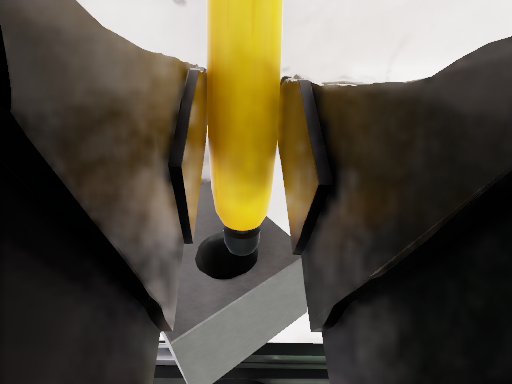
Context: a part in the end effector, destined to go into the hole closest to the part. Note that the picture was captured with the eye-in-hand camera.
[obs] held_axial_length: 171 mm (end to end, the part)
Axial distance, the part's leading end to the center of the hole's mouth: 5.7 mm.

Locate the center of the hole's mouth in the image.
(227, 253)
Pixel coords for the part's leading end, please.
(241, 248)
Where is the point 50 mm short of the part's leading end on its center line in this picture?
(243, 105)
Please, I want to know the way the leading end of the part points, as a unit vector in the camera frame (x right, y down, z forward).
[-0.03, 0.87, 0.49]
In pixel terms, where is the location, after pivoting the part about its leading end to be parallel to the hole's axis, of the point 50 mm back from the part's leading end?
(224, 115)
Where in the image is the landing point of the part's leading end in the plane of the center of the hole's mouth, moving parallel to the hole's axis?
(243, 259)
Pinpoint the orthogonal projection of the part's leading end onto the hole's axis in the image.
(225, 242)
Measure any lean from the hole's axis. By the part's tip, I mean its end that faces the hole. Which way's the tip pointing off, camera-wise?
Toward the camera.
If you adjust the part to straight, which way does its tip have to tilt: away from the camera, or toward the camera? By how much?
Away from the camera, 7 degrees
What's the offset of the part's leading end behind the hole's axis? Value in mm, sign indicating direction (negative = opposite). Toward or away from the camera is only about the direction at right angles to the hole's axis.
-4.4
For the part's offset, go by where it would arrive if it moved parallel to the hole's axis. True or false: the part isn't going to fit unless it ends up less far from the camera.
False
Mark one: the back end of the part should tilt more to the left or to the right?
left
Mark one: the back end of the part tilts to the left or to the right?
right
